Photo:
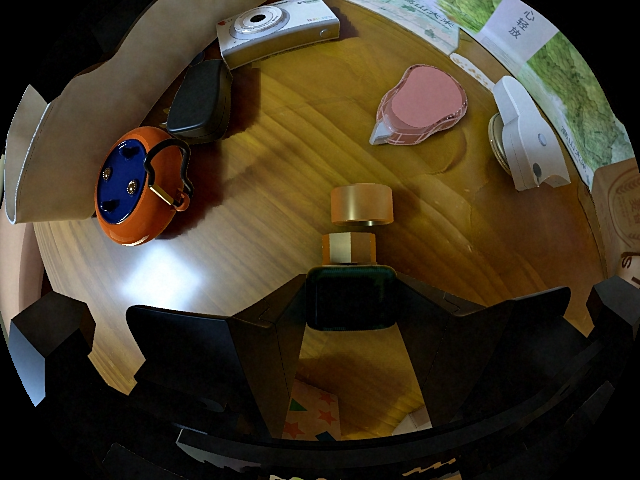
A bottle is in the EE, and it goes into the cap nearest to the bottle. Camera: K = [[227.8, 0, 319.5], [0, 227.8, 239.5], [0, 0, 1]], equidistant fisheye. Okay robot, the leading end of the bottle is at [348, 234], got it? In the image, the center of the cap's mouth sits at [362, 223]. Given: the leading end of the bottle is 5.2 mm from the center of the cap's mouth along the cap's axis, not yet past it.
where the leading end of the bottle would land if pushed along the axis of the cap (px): [348, 223]
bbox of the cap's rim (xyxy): [335, 220, 389, 225]
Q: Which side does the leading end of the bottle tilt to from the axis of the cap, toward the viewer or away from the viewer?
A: away
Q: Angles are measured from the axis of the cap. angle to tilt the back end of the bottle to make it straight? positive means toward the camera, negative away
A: -4.7°
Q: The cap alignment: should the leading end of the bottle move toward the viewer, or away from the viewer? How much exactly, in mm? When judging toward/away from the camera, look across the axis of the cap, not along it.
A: Can't tell exactly from this view: probably between 4.0 mm toward and 19.0 mm away. A closer look or another angle would help.
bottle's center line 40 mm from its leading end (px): [349, 317]
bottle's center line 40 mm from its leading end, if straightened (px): [349, 315]
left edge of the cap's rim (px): [335, 224]
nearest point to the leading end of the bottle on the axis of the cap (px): [362, 234]
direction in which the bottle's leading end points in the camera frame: [0.00, -0.99, 0.10]
